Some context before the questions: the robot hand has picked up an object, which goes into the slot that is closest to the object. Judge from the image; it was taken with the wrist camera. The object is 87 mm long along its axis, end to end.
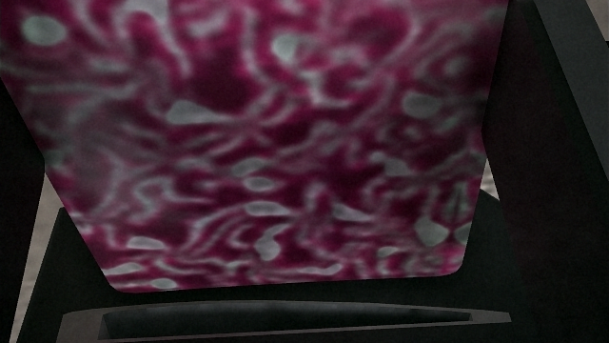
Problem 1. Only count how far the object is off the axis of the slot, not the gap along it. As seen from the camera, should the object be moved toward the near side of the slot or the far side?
near
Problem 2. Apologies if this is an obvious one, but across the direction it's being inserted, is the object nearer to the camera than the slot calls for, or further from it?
further
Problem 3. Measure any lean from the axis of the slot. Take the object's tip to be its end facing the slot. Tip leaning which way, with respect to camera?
Away from the camera.
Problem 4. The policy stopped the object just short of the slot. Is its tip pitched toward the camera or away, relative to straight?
Its tip is pitched away from the camera.
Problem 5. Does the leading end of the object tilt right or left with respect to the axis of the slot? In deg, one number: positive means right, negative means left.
+4.7
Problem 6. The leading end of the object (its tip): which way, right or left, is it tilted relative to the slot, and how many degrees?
Right, 4.7°
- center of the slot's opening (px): (288, 314)
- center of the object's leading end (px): (286, 283)
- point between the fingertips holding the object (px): (252, 96)
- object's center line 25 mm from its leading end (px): (273, 192)
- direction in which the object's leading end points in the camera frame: [0.06, 0.64, 0.77]
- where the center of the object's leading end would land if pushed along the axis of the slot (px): (286, 304)
